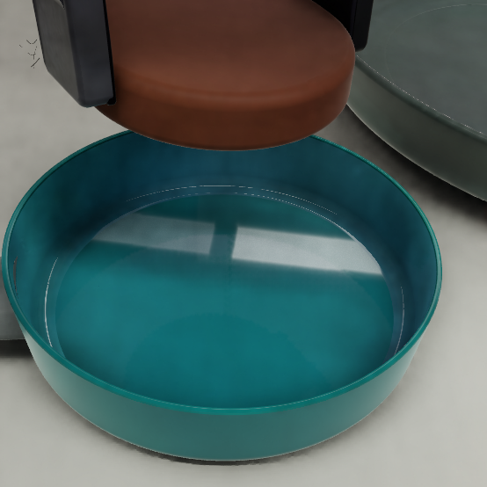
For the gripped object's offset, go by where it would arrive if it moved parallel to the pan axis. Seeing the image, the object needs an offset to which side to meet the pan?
The right
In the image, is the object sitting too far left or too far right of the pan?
Left
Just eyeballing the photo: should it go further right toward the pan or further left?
It should go further right.
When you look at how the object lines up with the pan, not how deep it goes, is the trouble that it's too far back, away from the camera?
Yes
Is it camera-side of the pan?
No.
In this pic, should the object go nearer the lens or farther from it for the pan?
Nearer
